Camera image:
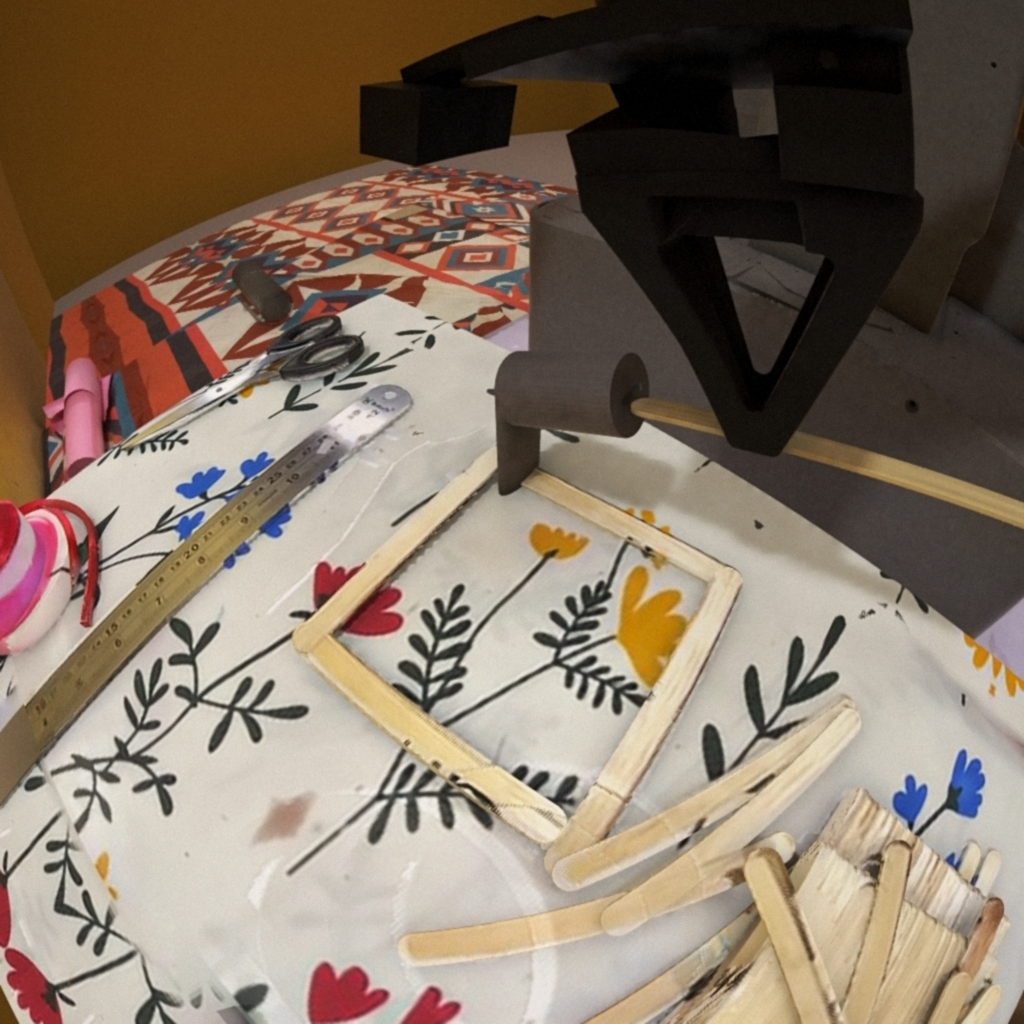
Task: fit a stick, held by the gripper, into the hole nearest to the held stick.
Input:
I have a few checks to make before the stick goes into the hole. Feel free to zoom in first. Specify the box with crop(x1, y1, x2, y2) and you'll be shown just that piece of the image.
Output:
crop(600, 330, 750, 480)
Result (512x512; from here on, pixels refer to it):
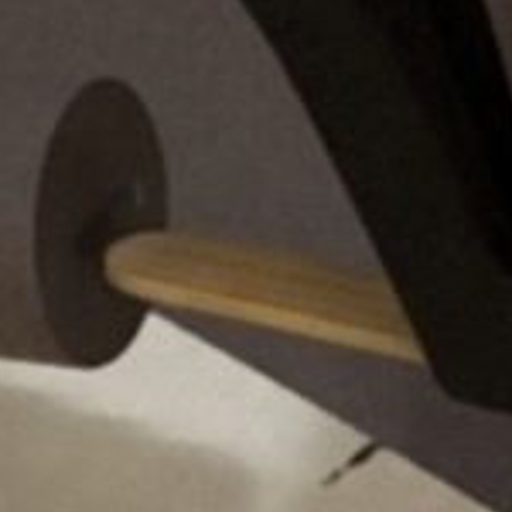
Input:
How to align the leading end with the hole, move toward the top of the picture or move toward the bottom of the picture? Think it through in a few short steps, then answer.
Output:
Leading end at [112, 253], hole at [105, 223]
Gap along the axis ≈ 1.5 mm
Pushed straight in, it lands at [97, 251]
Its miss has a component of 28.8 px toward the bottom of the picture
Scale that way ≈ 10.89 px/mm
Offset = 28.8 / 10.89 = 2.6 mm
Final answer: Up
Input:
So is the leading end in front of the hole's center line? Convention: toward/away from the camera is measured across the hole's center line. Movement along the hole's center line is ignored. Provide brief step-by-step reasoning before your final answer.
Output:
Leading end at [112, 253], hole at [105, 223]
Gap along the axis ≈ 1.5 mm
Pushed straight in, it lands at [97, 251]
Its miss has a component of 6.6 px toward the viewer
Scale that way ≈ 4.99 px/mm
Offset = 6.6 / 4.99 = 1.3 mm
Final answer: Yes
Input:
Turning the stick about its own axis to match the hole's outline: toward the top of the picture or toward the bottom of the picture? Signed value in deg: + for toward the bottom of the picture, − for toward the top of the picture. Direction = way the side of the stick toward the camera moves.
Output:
8
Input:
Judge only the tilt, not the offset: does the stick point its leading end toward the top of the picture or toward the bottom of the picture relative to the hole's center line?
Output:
Up
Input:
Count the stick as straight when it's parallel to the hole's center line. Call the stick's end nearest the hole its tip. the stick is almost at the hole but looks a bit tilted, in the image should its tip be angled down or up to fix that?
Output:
its tip should be angled down.
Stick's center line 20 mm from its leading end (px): [319, 297]
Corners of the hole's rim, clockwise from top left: [132, 181], [136, 205], [77, 268], [72, 243]
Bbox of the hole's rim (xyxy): [72, 181, 136, 268]
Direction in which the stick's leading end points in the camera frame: [-0.79, -0.28, 0.55]
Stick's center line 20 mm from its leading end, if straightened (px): [318, 274]
